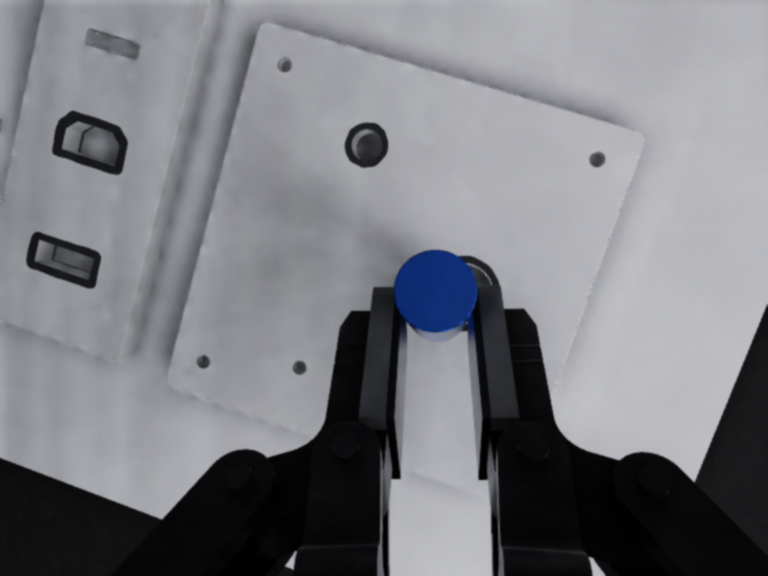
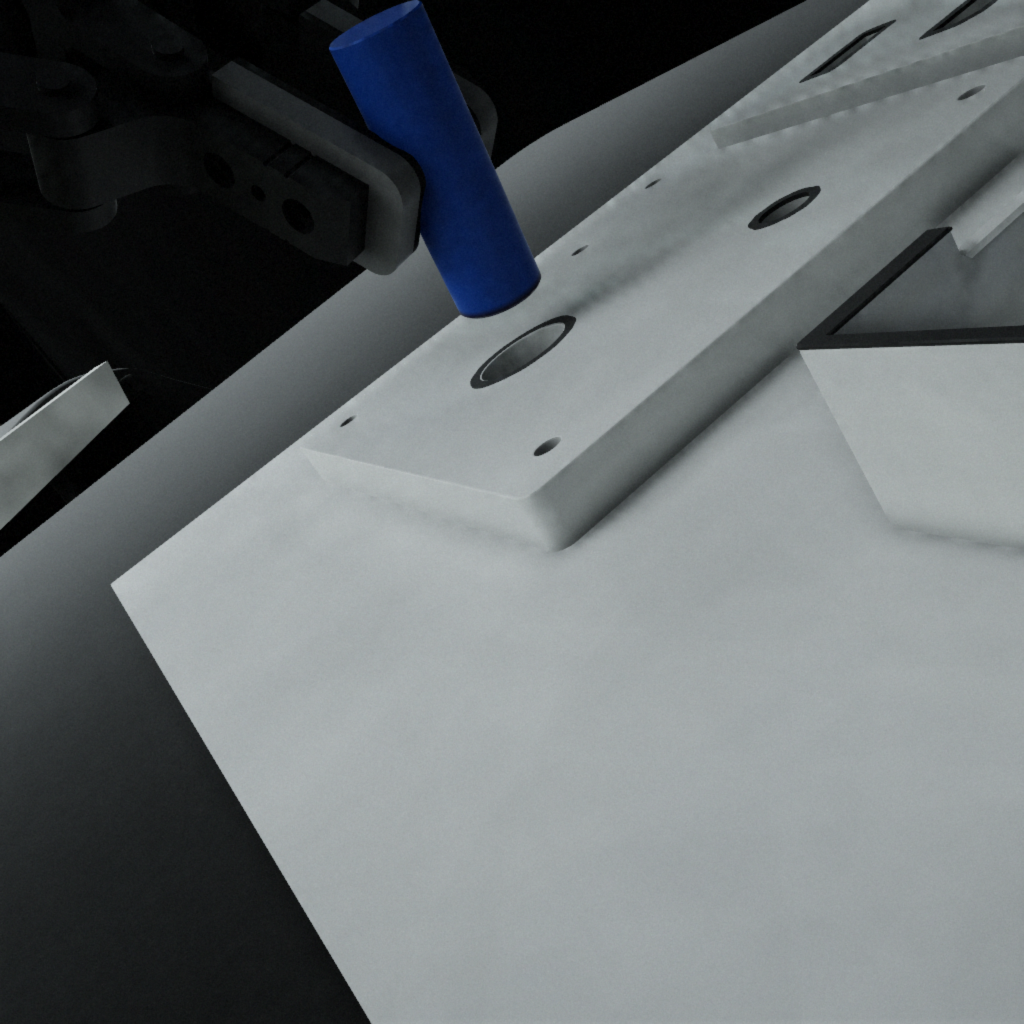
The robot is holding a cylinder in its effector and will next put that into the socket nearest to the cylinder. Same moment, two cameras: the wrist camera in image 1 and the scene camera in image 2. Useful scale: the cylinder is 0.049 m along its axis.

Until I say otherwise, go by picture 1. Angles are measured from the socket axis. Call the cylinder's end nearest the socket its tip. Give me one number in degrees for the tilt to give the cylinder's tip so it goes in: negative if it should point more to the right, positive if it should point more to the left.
-2°
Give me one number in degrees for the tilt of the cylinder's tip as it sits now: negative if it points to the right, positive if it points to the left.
+2°
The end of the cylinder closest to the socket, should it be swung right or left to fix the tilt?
It should be swung right.
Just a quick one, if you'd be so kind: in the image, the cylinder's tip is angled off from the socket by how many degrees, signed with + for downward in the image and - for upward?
+13°
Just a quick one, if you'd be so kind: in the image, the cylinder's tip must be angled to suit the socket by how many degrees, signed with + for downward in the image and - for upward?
-13°
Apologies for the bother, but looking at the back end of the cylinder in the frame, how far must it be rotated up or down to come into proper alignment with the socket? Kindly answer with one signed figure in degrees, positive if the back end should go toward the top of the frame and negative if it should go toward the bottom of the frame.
-13°
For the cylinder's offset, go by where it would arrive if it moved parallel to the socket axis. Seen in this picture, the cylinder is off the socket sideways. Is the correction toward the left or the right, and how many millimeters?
Toward the right, 6.3 mm
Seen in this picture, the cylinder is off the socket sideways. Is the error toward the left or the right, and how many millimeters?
Toward the left, 6.3 mm
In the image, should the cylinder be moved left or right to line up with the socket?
Right
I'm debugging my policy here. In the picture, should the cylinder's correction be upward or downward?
Upward
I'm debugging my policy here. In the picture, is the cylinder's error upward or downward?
Downward
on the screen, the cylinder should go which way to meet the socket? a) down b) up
b
